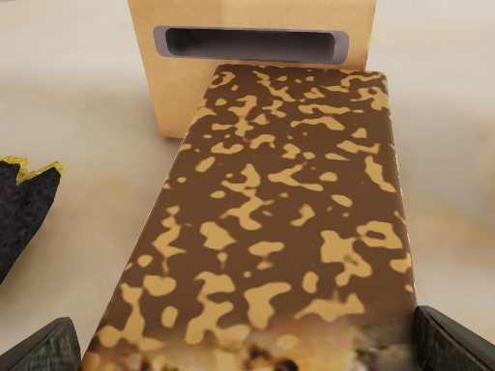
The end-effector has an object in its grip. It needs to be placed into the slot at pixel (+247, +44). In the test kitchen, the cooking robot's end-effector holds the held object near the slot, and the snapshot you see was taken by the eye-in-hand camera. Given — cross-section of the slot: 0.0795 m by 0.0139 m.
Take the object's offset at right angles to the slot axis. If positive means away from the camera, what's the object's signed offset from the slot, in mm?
+4.8 mm

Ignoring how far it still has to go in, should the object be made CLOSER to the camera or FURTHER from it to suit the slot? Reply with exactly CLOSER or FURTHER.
CLOSER

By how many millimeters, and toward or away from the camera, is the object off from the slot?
4.8 mm away from the camera.

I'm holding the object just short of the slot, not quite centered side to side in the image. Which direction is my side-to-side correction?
Leftward.
